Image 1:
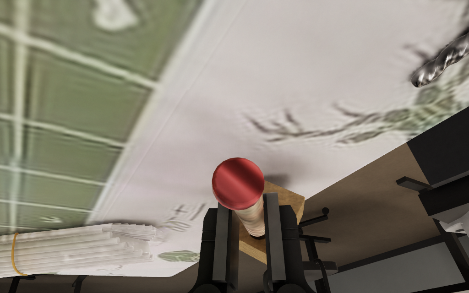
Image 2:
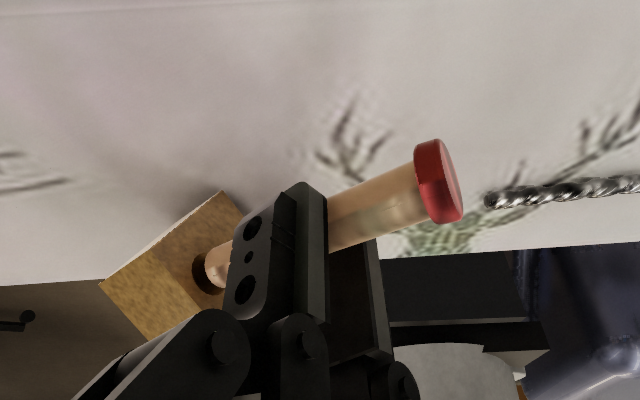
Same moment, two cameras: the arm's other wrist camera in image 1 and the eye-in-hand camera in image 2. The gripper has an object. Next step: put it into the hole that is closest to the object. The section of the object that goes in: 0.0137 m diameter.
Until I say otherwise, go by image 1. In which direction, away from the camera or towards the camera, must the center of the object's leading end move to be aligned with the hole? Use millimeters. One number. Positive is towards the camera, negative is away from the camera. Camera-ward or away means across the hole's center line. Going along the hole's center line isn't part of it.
-1
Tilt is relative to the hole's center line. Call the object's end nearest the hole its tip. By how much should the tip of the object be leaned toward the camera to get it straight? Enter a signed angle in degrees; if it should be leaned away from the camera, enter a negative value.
7.9°
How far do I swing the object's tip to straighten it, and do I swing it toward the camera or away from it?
7.9°, toward the camera
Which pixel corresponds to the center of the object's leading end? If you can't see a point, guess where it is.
(257, 225)
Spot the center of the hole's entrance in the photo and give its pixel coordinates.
(259, 227)
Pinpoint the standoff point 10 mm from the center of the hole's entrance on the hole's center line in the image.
(258, 222)
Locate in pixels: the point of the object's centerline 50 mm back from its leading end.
(248, 204)
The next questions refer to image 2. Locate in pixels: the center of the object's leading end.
(221, 267)
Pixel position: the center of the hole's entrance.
(210, 273)
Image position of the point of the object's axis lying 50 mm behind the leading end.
(337, 222)
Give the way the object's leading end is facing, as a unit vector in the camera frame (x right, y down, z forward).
[-0.73, 0.32, 0.60]
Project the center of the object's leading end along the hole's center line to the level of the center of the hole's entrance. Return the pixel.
(209, 274)
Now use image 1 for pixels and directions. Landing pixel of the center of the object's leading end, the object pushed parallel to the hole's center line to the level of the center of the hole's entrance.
(258, 228)
